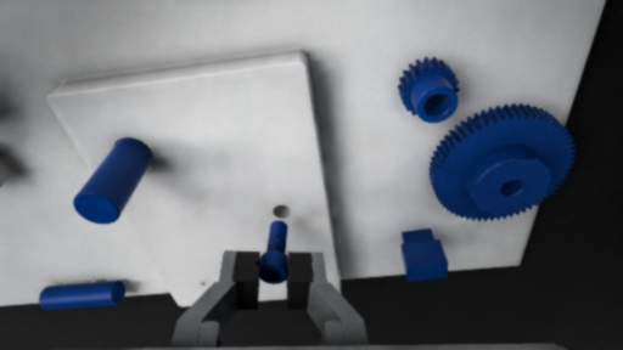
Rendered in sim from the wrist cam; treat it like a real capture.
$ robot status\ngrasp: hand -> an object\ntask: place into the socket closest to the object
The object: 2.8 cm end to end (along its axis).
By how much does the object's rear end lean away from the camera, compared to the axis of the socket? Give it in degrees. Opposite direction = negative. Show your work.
Leading end at [279, 226]
20 mm back along its center line: [274, 259]
If it were straight, that would be at [275, 259]
The difference has a component of 0.6 px closer to the camera
At about 1.49 px/mm, that's 0.6 / 1.49 = 0.4 mm
Its rear end leans asin(0.4 / 20) = 1° that way, so its leading end points farther from the camera
=> -1
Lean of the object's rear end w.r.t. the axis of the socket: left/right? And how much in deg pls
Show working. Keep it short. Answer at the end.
Leading end at [279, 226]
20 mm back along its center line: [274, 259]
If it were straight, that would be at [275, 259]
The difference has a component of 0.7 px left
At about 2.33 px/mm, that's 0.7 / 2.33 = 0.3 mm
Its rear end leans asin(0.3 / 20) = 1° that way, so its leading end points right
=> 1° left
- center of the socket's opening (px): [282, 212]
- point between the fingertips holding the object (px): [273, 259]
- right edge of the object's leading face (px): [287, 227]
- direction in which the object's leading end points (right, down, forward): [0.02, -0.60, 0.80]
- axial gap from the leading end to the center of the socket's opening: 11.3 mm
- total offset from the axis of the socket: 1.8 mm
